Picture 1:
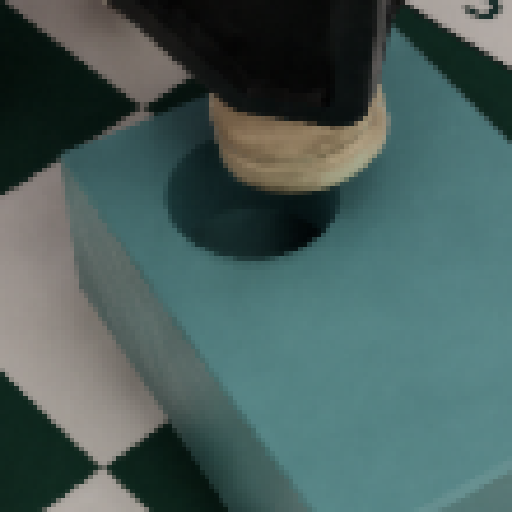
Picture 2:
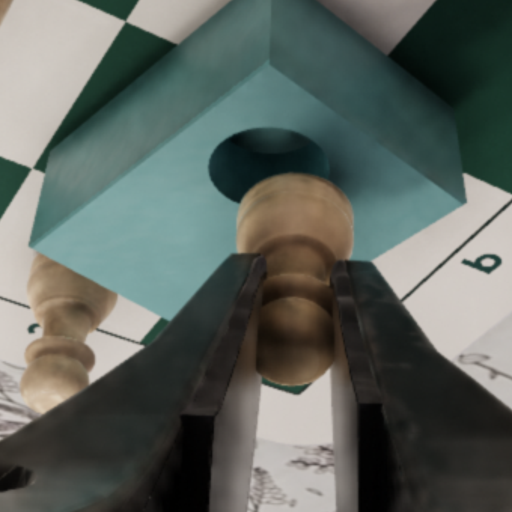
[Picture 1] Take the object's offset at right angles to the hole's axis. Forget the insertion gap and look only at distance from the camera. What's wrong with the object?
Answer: Too far from the camera.

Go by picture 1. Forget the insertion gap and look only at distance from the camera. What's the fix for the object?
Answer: Move it toward the camera.

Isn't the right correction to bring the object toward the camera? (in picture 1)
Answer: Yes

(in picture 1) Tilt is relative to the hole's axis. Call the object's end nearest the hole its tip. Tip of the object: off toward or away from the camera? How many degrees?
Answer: Toward, 2°

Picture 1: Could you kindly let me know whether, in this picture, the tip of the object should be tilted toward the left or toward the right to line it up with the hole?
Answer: The tip should be tilted toward the left.

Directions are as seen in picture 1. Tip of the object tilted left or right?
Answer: Right

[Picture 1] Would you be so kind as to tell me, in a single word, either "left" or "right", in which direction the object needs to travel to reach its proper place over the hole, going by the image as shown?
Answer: left

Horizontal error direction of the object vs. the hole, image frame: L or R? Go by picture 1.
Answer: R
